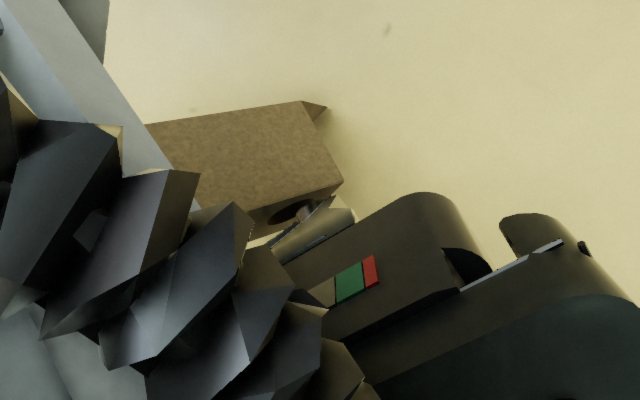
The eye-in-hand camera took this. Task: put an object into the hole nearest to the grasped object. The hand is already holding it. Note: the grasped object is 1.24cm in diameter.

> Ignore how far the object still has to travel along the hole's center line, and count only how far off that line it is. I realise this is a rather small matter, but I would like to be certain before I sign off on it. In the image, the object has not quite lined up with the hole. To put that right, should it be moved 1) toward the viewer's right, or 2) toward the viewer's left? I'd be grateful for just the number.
2

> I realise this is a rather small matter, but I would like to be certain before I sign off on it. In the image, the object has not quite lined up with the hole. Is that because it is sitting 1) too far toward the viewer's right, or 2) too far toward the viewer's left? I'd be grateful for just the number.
1

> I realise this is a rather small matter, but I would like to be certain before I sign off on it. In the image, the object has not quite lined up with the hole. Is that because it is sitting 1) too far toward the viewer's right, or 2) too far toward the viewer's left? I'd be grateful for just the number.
1

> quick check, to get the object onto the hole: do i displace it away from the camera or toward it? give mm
toward the camera, 2.9 mm
